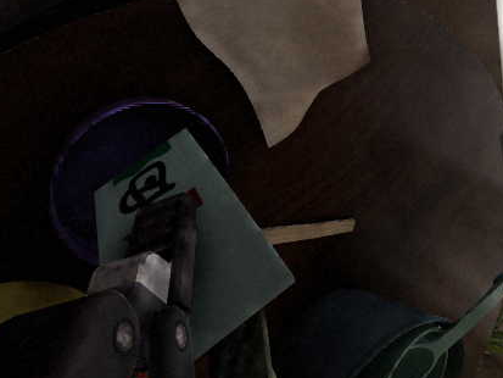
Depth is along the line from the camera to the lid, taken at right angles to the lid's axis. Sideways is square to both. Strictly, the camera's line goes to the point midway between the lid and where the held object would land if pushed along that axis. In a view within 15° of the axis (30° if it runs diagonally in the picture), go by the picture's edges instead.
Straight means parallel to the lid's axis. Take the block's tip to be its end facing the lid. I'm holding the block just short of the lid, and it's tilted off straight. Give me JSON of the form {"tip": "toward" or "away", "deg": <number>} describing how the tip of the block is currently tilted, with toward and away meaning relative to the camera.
{"tip": "toward", "deg": 4}
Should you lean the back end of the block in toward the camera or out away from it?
toward
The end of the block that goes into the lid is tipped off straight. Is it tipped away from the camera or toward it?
toward
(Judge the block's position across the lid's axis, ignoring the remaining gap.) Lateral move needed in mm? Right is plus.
-7.3 mm
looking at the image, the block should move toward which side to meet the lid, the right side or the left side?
the left side
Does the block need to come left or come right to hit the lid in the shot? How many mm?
Left, 7.3 mm
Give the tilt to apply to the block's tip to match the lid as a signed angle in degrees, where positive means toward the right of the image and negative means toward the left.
-7°
